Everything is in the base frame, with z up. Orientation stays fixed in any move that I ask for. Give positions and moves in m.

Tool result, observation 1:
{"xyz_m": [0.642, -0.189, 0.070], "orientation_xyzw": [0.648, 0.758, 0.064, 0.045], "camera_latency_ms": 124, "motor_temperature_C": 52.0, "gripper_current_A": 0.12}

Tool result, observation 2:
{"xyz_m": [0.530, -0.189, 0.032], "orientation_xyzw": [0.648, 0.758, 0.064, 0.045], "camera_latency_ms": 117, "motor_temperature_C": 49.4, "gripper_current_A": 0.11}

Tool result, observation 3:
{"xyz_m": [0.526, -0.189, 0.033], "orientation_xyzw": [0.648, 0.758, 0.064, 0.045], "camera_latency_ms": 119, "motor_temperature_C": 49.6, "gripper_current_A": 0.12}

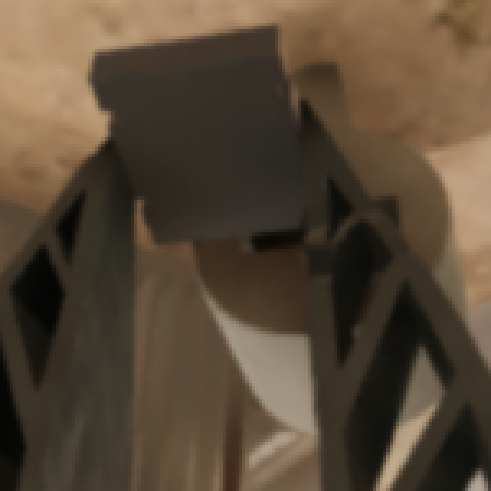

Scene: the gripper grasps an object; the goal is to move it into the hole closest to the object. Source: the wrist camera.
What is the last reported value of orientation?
[0.648, 0.758, 0.064, 0.045]

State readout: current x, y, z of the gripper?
[0.526, -0.189, 0.033]

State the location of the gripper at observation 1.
[0.642, -0.189, 0.070]

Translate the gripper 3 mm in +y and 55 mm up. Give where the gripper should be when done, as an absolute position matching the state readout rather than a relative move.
[0.526, -0.186, 0.088]
